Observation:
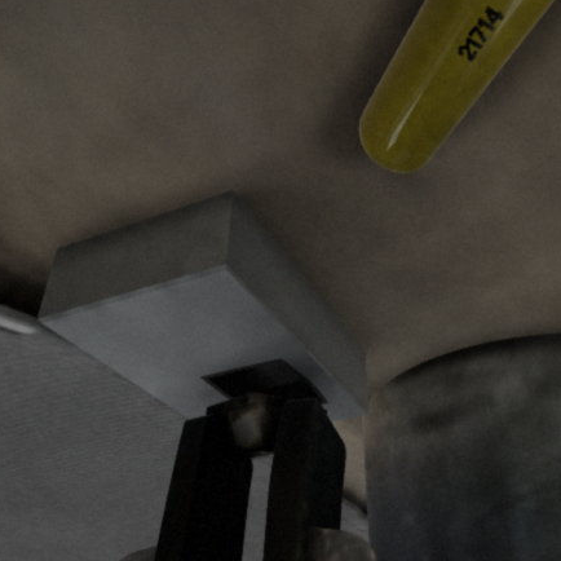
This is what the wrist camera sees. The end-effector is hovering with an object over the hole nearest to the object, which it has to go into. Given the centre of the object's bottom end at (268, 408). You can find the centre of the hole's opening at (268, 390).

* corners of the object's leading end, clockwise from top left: (205, 406), (255, 390), (330, 409), (278, 423)
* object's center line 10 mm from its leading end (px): (266, 455)
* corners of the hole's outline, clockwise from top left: (206, 378), (283, 361), (325, 401), (255, 415)
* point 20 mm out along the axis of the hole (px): (265, 478)
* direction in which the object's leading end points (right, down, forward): [0.01, -0.89, 0.45]
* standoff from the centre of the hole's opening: 6 mm
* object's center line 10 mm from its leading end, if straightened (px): (266, 452)

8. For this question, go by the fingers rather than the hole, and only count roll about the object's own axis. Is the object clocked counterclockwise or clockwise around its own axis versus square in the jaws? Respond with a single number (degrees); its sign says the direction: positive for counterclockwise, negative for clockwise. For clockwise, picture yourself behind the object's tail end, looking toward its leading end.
27.0

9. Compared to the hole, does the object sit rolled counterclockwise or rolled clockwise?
counterclockwise

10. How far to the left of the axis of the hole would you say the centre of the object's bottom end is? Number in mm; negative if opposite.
0

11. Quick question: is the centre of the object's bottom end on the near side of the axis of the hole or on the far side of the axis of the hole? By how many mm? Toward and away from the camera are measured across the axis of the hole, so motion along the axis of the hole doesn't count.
4 mm to the near side

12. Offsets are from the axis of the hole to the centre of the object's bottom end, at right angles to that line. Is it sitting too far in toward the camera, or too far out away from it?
Too far in toward the camera

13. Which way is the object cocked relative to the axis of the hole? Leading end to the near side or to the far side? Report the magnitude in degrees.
9.2° to the near side

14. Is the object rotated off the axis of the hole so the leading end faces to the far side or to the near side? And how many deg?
9.2° to the near side
